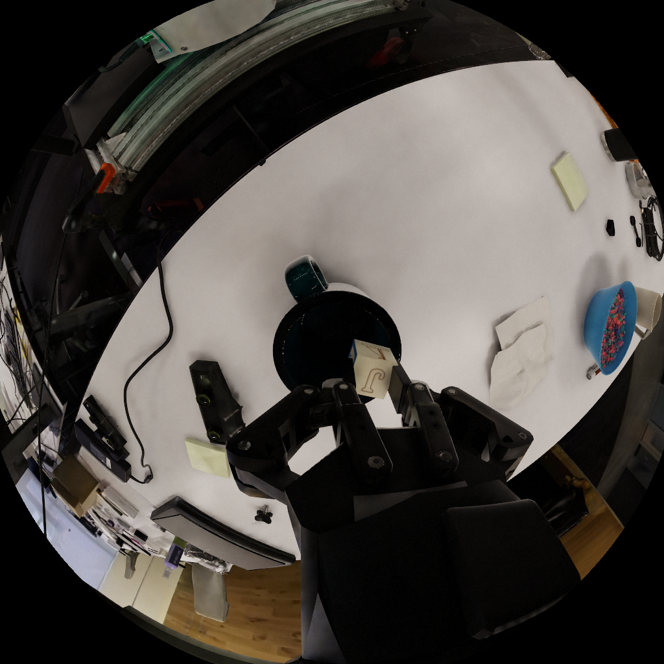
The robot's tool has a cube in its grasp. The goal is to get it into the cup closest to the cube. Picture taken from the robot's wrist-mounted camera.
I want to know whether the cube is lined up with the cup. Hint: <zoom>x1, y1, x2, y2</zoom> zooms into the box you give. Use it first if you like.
<zoom>260, 200, 540, 480</zoom>
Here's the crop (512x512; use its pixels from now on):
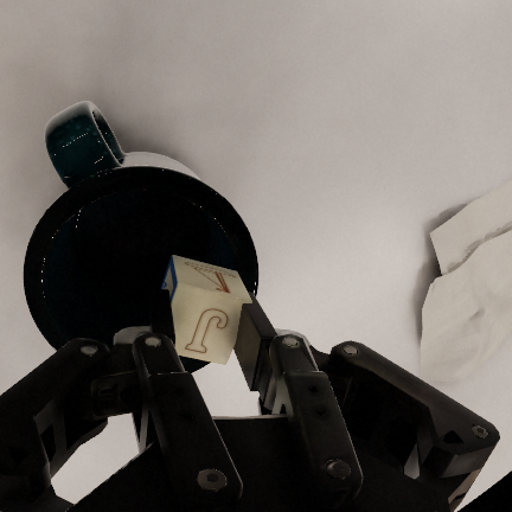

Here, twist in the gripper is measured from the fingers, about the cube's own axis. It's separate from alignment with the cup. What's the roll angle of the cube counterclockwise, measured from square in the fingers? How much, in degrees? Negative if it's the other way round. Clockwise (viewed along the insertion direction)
-13

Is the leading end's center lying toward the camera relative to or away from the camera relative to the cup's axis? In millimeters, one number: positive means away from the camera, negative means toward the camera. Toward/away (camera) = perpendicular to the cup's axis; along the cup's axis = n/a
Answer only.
6.1

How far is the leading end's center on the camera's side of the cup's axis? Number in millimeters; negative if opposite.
-6.1

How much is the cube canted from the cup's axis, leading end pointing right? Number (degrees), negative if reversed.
1

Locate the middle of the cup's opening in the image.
(141,287)

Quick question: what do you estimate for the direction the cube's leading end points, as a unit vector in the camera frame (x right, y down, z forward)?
[0.02, -0.32, 0.95]

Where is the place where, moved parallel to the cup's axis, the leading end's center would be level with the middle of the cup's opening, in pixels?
(194,292)

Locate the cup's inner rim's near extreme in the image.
(123,191)

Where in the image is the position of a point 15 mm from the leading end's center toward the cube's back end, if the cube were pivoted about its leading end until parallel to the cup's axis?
(199,308)

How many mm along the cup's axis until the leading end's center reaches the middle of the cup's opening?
0.6 mm

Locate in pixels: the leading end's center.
(194,292)
